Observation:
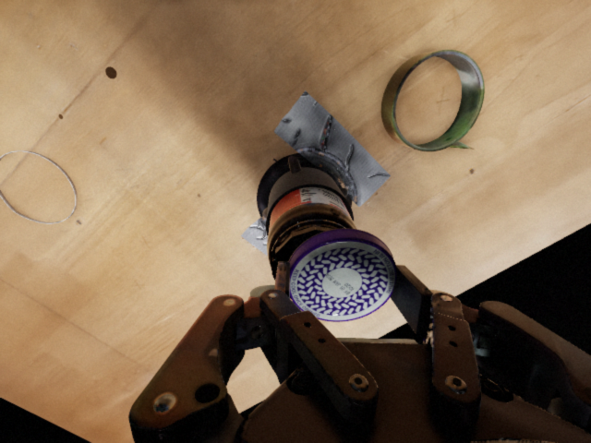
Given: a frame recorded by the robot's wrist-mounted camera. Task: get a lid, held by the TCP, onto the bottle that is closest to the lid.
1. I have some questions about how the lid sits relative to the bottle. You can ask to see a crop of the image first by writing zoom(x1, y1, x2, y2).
zoom(210, 100, 470, 360)
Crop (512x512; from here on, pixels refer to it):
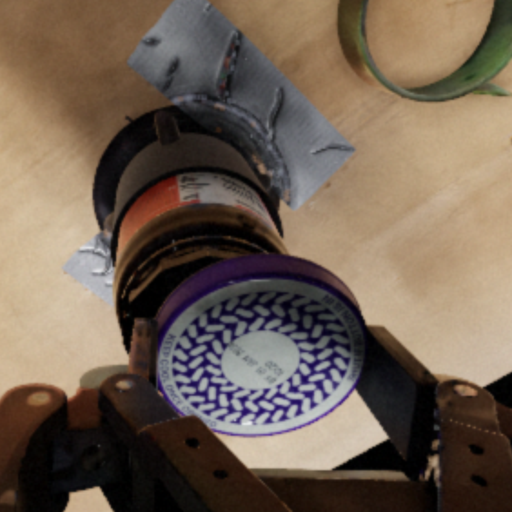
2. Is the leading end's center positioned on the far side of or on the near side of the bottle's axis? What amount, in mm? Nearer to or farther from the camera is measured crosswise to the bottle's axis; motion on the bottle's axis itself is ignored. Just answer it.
1 mm to the near side
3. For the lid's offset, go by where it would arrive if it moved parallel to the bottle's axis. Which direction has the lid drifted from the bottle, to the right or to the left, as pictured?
It has drifted to the right.
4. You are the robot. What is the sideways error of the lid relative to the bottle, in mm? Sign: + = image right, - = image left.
+13 mm
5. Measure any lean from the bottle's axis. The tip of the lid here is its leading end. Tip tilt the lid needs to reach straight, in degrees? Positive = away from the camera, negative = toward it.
+5°
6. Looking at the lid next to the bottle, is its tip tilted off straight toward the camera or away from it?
Its tip is tilted off toward the camera.
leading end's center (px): (255, 342)
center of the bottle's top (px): (212, 336)
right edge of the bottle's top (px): (301, 317)
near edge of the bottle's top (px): (193, 258)
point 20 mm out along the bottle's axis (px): (218, 374)
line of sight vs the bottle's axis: 35 deg
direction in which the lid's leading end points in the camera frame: [-0.01, -0.49, 0.87]
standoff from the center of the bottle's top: 9 mm
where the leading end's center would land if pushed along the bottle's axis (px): (251, 326)
